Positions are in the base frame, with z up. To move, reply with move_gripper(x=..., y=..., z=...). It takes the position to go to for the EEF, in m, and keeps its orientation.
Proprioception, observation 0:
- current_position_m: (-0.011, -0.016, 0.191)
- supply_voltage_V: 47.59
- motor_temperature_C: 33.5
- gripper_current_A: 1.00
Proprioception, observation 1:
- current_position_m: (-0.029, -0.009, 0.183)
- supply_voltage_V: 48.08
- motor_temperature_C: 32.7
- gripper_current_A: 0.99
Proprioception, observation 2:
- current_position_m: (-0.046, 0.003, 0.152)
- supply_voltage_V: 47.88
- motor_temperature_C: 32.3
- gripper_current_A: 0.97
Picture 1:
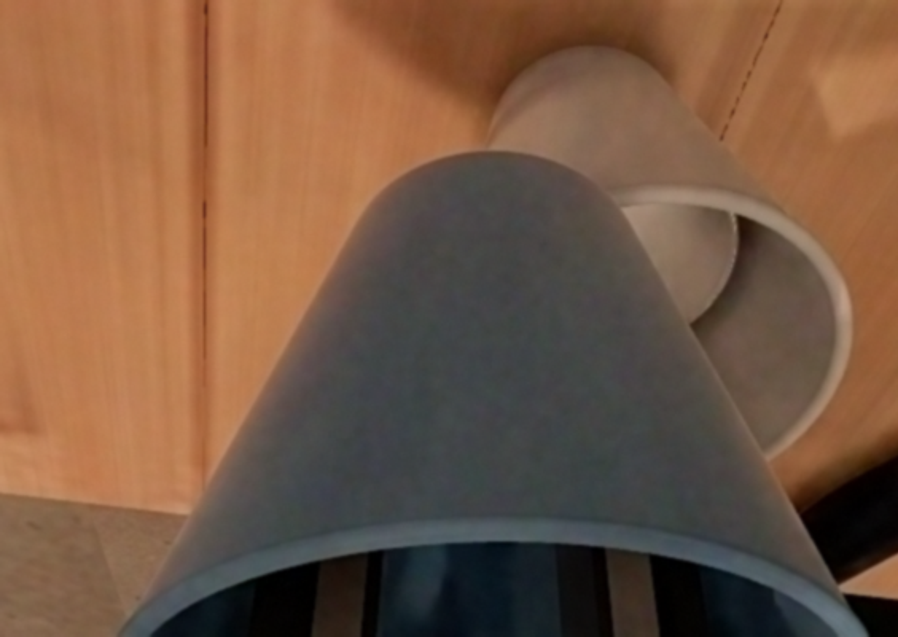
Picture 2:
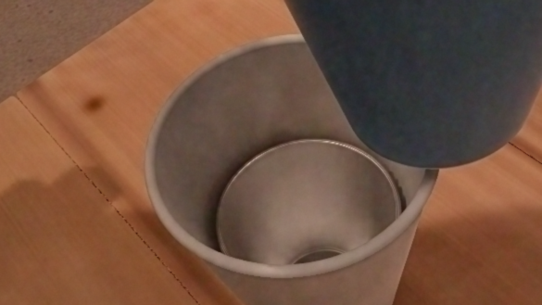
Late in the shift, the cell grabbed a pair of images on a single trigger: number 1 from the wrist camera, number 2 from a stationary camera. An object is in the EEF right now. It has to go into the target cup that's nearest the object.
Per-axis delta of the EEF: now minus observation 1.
(-0.017, 0.012, -0.031)
